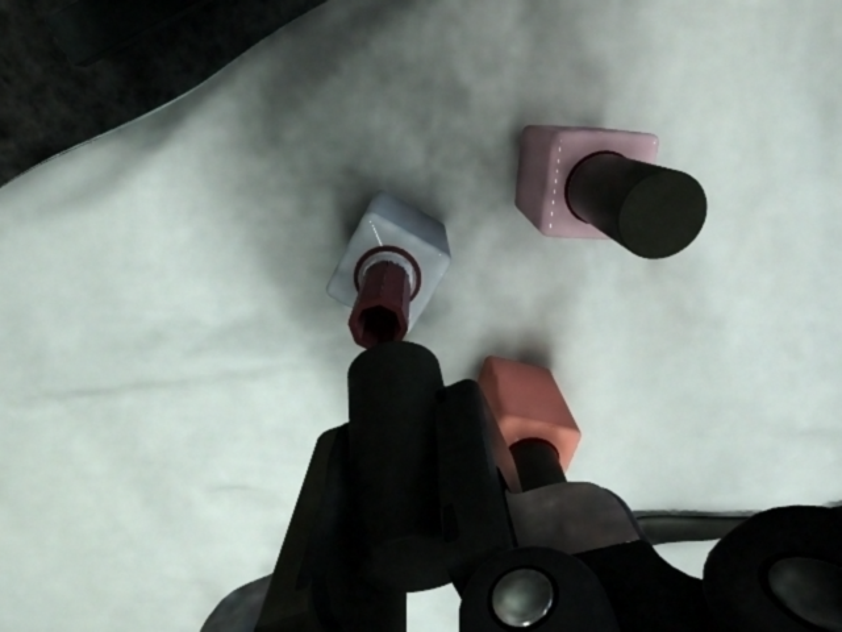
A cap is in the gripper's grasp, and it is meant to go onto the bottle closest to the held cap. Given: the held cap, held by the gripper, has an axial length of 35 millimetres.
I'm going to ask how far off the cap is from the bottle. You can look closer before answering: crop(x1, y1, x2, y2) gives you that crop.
crop(240, 252, 620, 632)
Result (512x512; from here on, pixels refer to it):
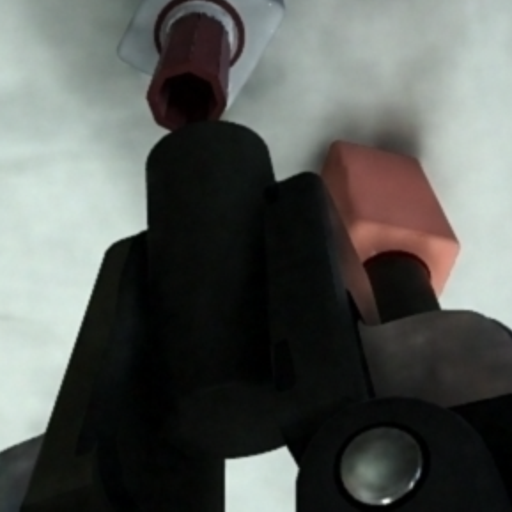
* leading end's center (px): (208, 164)
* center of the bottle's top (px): (186, 100)
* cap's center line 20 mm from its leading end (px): (224, 293)
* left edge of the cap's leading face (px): (145, 163)
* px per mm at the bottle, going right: 6.4
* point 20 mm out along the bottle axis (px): (174, 161)
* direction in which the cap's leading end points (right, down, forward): [-0.13, -0.64, 0.75]
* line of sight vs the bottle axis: 24.0 deg
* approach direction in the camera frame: [0.00, -0.38, 0.93]
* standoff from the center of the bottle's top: 16.8 mm
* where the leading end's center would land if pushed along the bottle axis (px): (213, 112)
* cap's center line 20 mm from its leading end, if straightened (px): (199, 254)

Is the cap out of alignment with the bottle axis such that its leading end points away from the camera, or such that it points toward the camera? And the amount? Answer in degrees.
16.7 deg toward

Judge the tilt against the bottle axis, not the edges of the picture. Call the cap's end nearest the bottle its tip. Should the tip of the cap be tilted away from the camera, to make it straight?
Yes

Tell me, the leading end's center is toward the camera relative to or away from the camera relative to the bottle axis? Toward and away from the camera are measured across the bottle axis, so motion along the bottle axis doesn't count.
away

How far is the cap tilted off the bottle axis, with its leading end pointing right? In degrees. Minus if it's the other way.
-10.4

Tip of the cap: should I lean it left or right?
Right.
